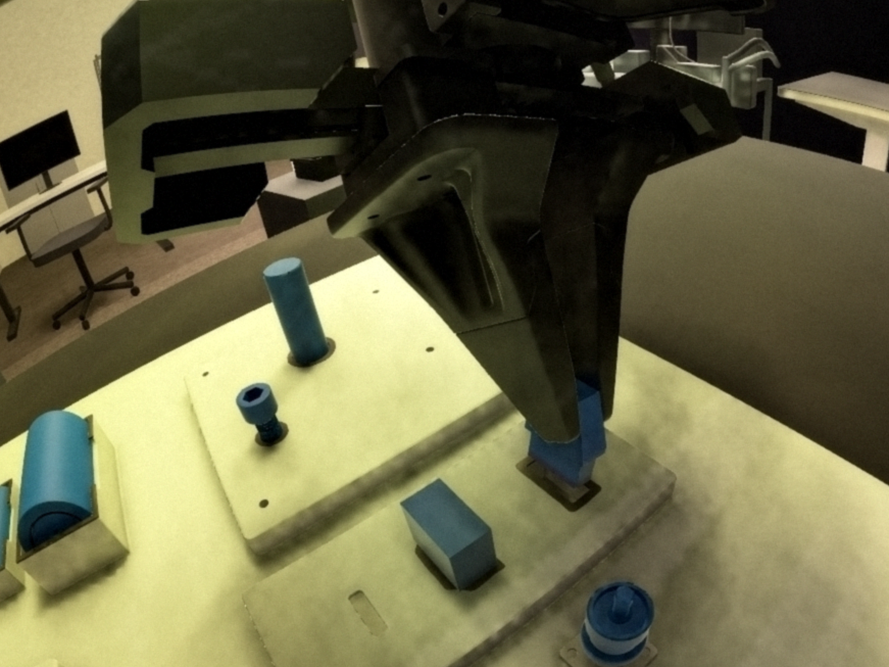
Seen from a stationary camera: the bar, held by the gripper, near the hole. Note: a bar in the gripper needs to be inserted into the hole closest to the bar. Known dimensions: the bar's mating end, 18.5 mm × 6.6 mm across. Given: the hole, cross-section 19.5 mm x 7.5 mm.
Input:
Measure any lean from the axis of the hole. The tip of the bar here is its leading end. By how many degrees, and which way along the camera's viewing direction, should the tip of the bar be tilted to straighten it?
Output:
9.3° away from the camera
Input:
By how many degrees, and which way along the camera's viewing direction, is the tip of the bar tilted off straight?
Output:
9.3° toward the camera
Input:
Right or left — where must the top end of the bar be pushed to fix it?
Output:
It must be pushed to the left.
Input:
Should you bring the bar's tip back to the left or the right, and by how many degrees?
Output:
The right, 9.4°
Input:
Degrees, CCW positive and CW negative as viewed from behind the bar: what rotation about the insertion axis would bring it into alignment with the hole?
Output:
-2.1°
